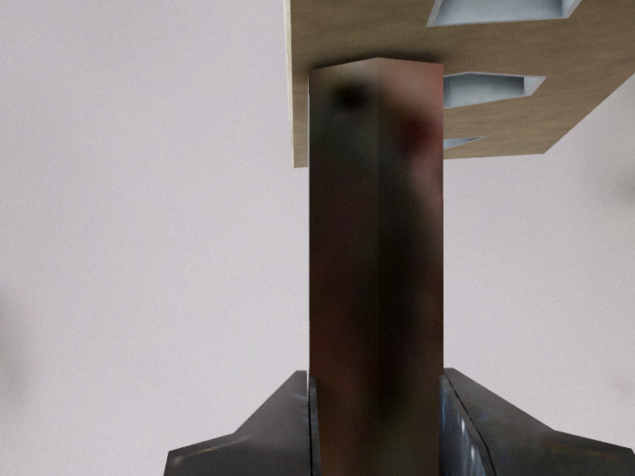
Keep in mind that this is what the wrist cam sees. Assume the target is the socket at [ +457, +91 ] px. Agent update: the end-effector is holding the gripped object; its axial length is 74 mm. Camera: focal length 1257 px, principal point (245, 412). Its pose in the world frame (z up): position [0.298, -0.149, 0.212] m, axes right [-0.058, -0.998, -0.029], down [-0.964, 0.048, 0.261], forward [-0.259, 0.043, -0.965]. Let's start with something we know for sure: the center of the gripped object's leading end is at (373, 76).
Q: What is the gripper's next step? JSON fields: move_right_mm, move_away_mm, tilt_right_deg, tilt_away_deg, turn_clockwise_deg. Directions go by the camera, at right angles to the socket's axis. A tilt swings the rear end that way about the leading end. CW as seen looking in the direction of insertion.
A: {"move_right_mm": 8.9, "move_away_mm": 13.8, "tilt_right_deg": 1, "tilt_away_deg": 2, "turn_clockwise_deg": 0}

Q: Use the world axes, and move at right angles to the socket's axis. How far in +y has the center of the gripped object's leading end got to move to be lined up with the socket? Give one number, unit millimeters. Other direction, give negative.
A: -10.3

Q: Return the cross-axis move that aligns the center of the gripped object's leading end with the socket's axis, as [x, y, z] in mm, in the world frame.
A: [-3.0, -10.3, -12.5]

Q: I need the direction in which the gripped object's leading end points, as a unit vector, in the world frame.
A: [0.96, -0.01, -0.26]

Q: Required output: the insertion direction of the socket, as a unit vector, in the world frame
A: [0.97, 0.00, -0.23]
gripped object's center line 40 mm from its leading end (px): (387, 465)
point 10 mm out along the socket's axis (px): (461, 180)
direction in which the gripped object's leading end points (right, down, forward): [-0.04, -1.00, 0.01]

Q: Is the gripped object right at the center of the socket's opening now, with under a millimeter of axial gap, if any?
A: yes
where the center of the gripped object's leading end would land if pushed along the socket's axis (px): (373, 69)
